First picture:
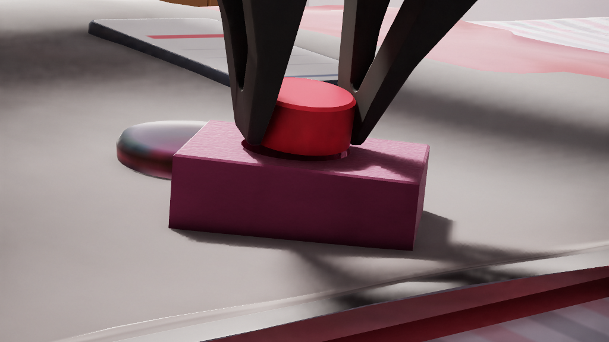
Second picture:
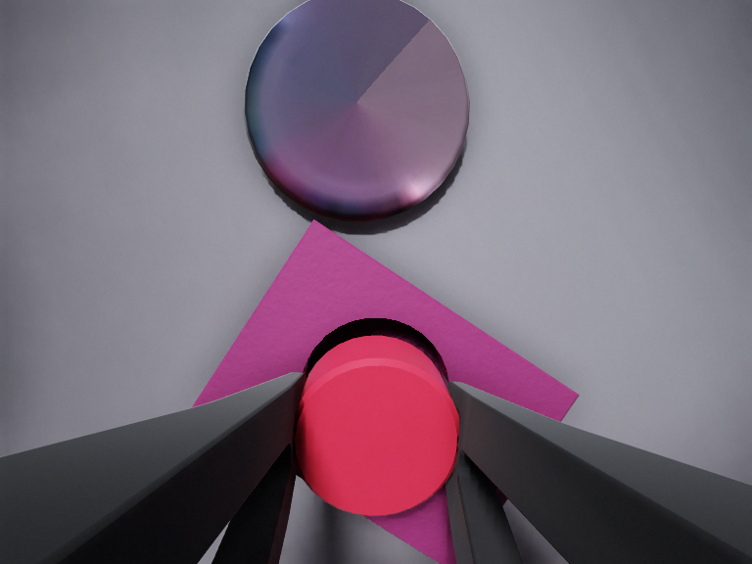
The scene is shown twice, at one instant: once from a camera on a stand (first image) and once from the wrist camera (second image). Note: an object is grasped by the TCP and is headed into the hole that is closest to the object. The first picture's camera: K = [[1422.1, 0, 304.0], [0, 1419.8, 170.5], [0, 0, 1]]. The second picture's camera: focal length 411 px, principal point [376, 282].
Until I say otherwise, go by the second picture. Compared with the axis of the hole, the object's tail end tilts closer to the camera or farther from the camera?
Farther
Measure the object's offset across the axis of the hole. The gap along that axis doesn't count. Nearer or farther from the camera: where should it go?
nearer
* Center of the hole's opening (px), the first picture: [295, 147]
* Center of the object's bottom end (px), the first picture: [298, 137]
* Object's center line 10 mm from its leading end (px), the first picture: [303, 105]
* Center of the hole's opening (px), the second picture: [375, 392]
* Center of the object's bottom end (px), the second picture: [374, 405]
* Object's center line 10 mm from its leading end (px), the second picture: [375, 430]
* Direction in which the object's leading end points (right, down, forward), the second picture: [-0.03, -0.16, 0.99]
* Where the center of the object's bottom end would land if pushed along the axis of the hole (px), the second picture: [374, 400]
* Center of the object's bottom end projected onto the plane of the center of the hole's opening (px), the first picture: [297, 148]
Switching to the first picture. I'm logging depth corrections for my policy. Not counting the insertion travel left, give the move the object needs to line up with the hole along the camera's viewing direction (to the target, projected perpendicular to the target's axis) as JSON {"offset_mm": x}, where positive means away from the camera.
{"offset_mm": 1.7}
